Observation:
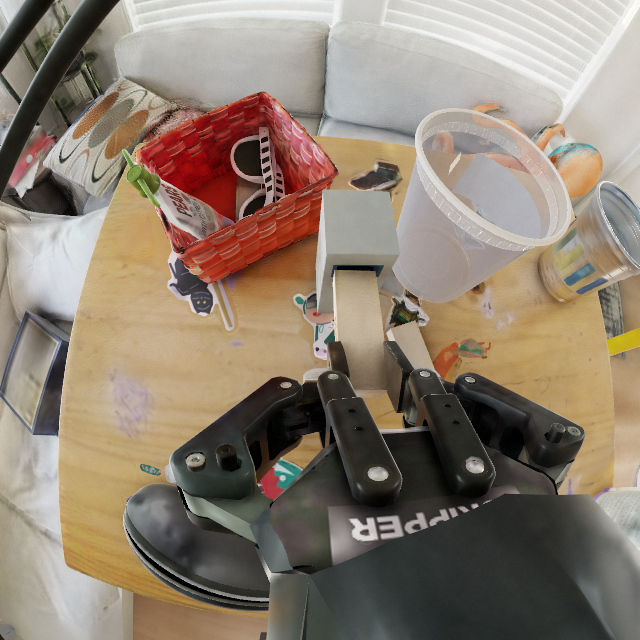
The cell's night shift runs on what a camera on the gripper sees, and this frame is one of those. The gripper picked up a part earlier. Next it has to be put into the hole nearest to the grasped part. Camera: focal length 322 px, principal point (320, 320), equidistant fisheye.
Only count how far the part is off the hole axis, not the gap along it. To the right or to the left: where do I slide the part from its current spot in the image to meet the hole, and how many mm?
To the right, 2.3 mm
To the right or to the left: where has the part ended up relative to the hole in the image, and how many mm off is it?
To the left, 2.3 mm
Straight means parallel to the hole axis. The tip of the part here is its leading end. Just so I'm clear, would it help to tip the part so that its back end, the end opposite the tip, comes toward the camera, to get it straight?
No
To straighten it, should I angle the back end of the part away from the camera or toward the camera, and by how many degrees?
Away from the camera, 13 degrees
